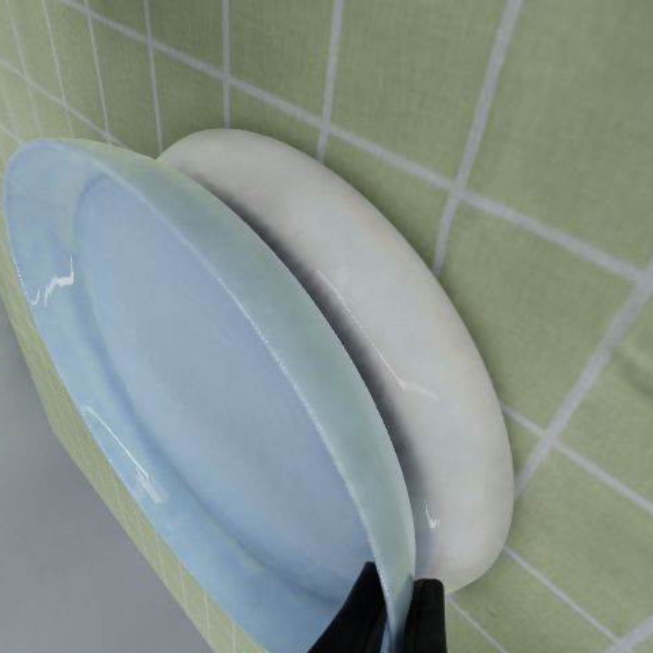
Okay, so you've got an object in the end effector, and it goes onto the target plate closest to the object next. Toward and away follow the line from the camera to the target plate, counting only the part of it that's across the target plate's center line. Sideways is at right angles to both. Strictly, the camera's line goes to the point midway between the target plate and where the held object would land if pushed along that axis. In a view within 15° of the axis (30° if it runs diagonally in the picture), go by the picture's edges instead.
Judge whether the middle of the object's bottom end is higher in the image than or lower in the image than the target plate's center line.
higher
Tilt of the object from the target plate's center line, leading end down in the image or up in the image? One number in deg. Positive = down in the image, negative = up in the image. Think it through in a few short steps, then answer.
Leading end at (208, 396)
20 mm back along its center line: (159, 429)
If it were straight, that would be at (158, 428)
The difference has a component of 1.4 px down in the image
At about 3.17 px/mm, that's 1.4 / 3.17 = 0.4 mm
Its tail end leans asin(0.4 / 20) = 1° that way, so its leading end points up in the image
=> -1
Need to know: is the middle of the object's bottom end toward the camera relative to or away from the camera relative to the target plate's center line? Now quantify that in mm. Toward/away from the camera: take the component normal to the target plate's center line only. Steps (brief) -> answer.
Leading end at (208, 396), target plate at (235, 403)
Gap along the axis ≈ 12.0 mm
Pushed straight on, it lands at (236, 379)
Its miss has a component of 14.1 px toward the camera
Scale that way ≈ 1.15 px/mm
Offset = 14.1 / 1.15 = 12.3 mm
=> toward, 12.3 mm
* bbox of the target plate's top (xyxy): [112, 185, 423, 602]
